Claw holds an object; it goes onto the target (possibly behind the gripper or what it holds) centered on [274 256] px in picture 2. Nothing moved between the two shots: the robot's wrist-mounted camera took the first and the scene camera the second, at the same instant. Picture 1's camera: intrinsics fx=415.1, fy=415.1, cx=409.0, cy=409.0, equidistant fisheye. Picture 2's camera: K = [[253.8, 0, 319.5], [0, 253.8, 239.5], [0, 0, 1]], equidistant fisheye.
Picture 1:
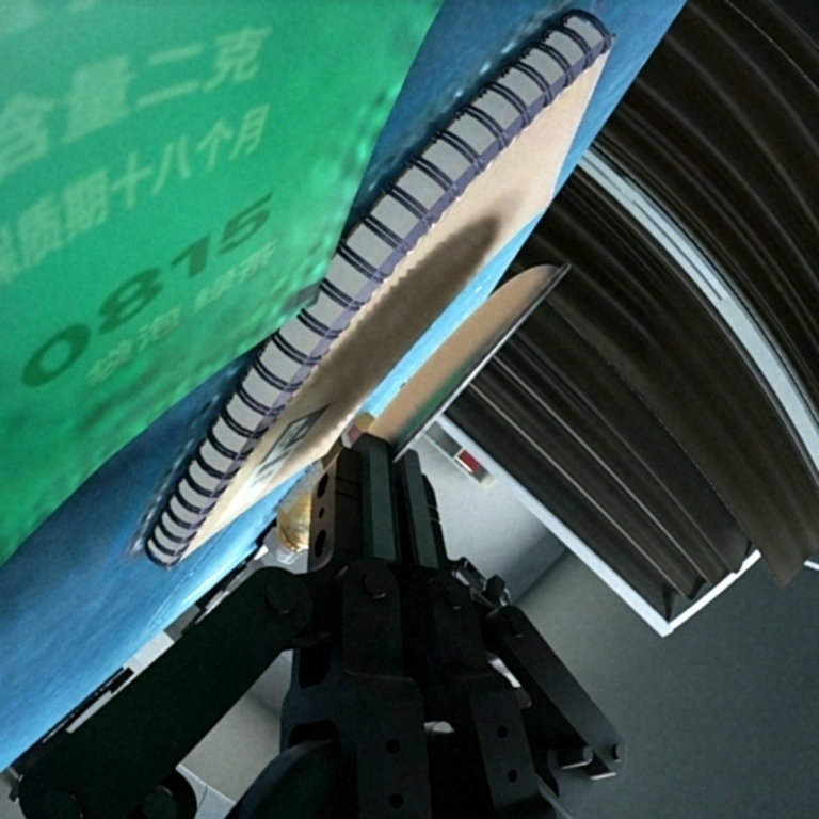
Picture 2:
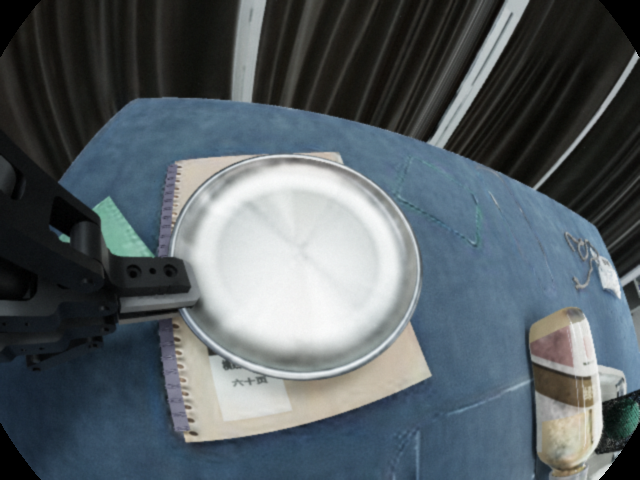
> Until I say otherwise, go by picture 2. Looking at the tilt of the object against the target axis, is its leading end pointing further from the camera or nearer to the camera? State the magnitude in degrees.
0°
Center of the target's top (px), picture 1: [400, 330]
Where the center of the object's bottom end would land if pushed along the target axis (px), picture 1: [391, 346]
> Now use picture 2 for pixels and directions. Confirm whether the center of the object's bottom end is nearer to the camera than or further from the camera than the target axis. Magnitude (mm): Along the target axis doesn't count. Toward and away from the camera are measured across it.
4 mm nearer
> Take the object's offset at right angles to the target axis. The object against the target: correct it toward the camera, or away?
away
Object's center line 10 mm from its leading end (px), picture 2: [302, 241]
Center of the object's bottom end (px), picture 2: [300, 251]
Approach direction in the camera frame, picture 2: [-0.23, 0.54, 0.81]
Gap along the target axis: 19 mm
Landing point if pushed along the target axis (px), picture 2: [295, 266]
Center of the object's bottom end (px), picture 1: [426, 378]
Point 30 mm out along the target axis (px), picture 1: [459, 383]
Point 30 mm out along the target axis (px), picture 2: [278, 228]
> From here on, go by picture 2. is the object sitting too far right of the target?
yes
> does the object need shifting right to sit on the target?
no
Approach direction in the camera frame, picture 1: [-0.74, -0.68, 0.01]
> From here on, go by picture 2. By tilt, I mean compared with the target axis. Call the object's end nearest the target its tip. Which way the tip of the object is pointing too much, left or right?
It points too much to the right.
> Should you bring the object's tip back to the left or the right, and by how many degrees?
The left, 3°
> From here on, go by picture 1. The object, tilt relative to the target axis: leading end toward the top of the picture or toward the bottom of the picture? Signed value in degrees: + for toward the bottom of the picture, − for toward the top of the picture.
1
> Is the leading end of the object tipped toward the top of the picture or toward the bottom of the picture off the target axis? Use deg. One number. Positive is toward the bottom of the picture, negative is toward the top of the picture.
1
